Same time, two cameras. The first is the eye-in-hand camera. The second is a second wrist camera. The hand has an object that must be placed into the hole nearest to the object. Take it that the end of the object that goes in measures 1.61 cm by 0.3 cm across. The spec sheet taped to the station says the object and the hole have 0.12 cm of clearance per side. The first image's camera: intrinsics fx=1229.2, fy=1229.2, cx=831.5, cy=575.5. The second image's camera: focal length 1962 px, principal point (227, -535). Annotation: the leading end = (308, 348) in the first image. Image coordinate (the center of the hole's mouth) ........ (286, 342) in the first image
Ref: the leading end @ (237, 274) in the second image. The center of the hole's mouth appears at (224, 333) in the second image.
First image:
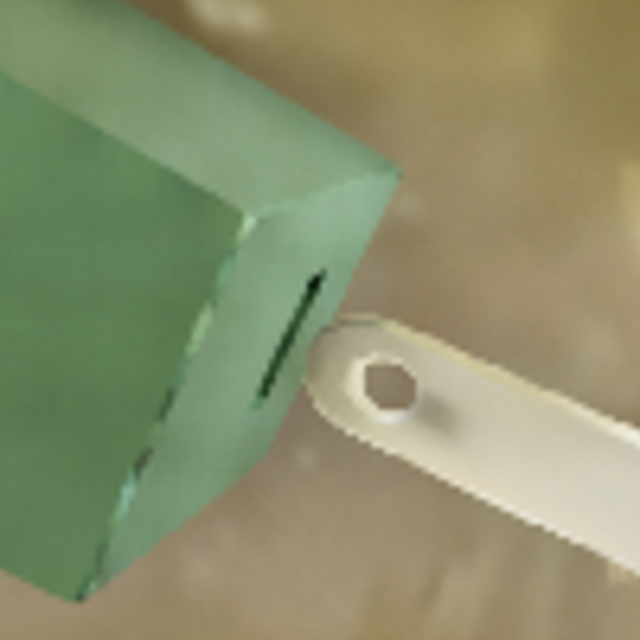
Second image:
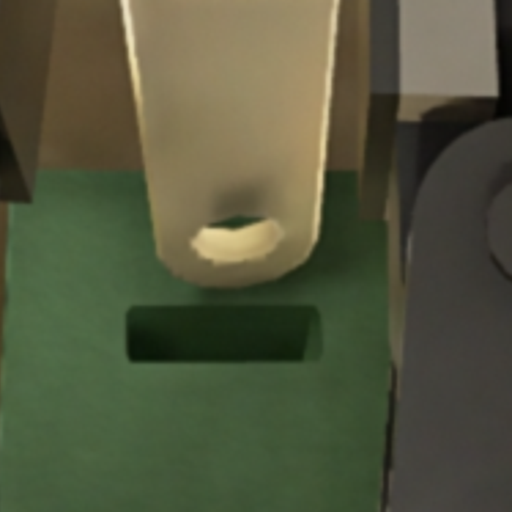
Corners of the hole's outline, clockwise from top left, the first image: (311, 276), (327, 268), (264, 403), (246, 415)
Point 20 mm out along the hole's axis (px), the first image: (448, 431)
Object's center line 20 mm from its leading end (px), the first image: (468, 423)
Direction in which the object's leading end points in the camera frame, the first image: [-0.88, -0.41, -0.23]
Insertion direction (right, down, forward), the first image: [-0.84, -0.48, -0.24]
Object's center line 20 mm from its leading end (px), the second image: (234, 166)
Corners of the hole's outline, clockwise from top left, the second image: (125, 305), (320, 304), (324, 361), (125, 363)
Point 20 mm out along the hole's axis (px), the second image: (238, 230)
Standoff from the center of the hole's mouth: 1.3 mm
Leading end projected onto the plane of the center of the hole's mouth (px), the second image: (236, 280)
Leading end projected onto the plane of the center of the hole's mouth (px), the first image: (297, 342)
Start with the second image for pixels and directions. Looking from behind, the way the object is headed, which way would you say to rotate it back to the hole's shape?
Clockwise.
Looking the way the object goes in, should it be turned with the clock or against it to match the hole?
With it
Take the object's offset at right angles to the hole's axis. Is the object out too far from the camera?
Yes
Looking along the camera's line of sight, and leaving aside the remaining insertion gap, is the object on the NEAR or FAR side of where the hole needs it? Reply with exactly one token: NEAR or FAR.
FAR
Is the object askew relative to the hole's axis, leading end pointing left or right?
Right
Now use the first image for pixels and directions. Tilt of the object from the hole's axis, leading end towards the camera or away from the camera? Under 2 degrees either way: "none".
none
